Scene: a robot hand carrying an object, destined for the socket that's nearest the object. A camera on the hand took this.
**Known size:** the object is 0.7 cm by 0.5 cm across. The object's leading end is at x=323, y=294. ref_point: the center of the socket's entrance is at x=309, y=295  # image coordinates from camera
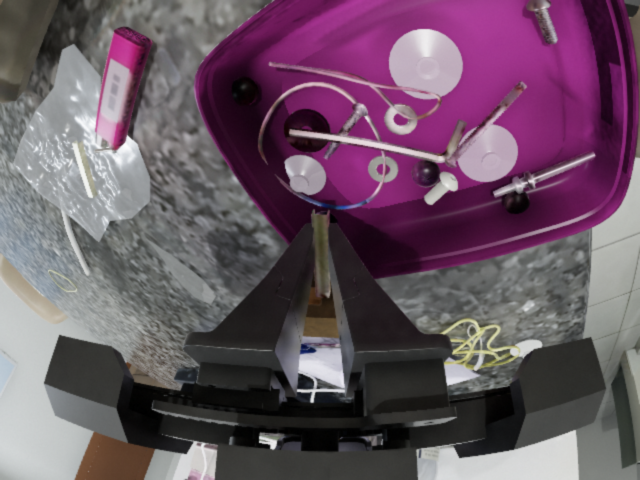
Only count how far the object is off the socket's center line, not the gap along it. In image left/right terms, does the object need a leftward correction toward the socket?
Yes
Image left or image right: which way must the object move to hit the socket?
Image left
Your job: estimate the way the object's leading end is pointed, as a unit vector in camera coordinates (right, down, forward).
[0.03, 0.83, 0.56]
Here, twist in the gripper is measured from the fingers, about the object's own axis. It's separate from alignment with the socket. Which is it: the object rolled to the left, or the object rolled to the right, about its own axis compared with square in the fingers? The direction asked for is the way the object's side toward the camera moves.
Left
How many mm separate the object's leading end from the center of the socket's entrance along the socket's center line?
1.2 mm
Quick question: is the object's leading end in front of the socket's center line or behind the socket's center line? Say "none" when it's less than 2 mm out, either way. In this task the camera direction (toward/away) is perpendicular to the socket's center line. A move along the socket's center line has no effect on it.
none
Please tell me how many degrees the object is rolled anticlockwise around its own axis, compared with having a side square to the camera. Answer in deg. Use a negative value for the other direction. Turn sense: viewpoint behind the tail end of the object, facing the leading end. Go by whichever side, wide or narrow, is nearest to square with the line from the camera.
-12
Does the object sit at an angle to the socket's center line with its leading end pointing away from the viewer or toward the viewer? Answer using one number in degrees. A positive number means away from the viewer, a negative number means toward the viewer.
-10
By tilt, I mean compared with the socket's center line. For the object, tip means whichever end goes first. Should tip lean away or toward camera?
away
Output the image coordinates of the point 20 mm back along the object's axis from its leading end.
x=322, y=264
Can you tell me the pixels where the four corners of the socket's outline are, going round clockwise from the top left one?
x=298, y=287, x=321, y=288, x=320, y=304, x=296, y=303
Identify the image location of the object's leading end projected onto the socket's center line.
x=309, y=294
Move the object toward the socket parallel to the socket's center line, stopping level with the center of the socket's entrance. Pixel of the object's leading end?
x=323, y=295
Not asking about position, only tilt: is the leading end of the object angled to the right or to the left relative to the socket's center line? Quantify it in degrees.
2° left
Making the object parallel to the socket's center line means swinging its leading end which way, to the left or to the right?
Right
